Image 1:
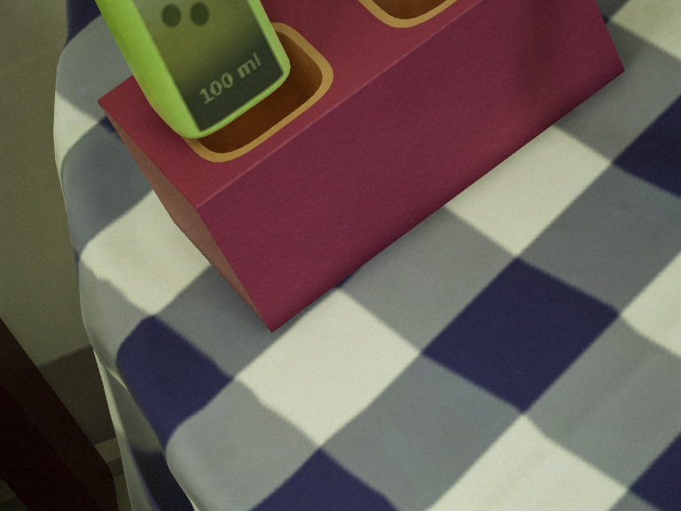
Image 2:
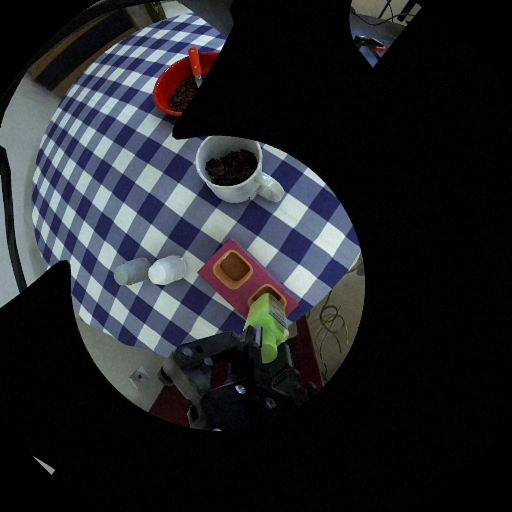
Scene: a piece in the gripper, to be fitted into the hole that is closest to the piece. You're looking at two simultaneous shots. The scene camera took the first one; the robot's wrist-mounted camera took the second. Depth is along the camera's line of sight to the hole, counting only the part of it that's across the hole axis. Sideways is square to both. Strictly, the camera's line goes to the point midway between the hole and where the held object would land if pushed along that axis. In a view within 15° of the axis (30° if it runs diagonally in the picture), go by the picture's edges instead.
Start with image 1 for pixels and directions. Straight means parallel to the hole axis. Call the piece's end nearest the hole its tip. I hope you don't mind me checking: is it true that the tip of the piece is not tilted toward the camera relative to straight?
No
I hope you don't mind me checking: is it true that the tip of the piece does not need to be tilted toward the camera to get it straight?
Yes
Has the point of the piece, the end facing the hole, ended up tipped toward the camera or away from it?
Toward the camera
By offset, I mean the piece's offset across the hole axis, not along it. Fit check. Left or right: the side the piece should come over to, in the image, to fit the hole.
Right
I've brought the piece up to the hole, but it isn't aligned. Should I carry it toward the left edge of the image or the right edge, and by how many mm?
The right edge, 6 mm
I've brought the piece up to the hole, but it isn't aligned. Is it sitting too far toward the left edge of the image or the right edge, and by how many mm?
The left edge, 6 mm
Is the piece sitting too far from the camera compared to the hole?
Yes
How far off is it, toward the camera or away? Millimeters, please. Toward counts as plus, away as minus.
-5 mm
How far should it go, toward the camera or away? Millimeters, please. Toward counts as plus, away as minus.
+5 mm
